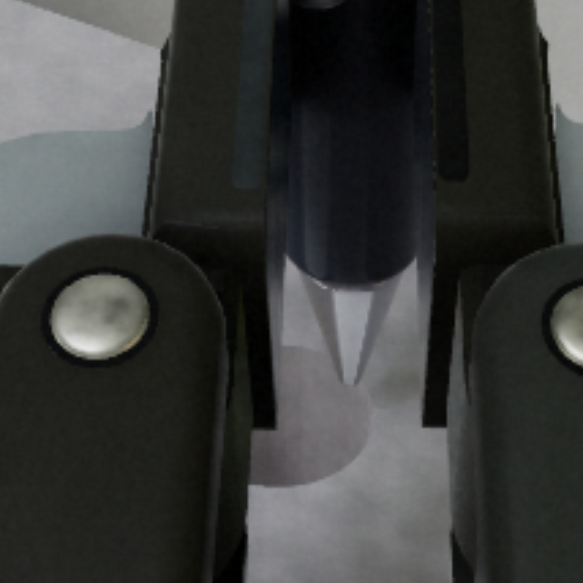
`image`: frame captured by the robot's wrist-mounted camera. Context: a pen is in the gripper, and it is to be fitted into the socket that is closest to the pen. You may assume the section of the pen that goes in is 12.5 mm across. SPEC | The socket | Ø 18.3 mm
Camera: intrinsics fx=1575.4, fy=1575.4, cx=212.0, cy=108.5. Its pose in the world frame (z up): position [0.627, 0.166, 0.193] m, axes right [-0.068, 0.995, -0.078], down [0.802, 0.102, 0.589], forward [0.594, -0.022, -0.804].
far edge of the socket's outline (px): [278, 344]
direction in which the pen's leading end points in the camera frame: [0.06, 0.73, 0.69]
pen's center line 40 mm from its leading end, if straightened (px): [353, 20]
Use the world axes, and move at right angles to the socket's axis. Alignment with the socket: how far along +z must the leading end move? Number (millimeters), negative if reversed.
0.5
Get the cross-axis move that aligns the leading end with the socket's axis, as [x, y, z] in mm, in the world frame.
[0.8, -6.8, 0.5]
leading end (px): [349, 379]
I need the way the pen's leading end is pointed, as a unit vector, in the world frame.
[0.99, 0.11, -0.13]
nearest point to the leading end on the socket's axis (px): [277, 381]
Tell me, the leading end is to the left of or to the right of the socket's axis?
right
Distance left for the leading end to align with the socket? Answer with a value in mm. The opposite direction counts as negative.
6.8
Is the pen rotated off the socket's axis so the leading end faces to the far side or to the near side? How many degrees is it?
far side, 7 deg
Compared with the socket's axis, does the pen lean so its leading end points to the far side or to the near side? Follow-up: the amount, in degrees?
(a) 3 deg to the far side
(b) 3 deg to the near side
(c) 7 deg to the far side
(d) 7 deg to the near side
c
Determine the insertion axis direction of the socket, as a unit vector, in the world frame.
[0.99, 0.11, 0.00]
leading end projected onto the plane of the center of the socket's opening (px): [349, 410]
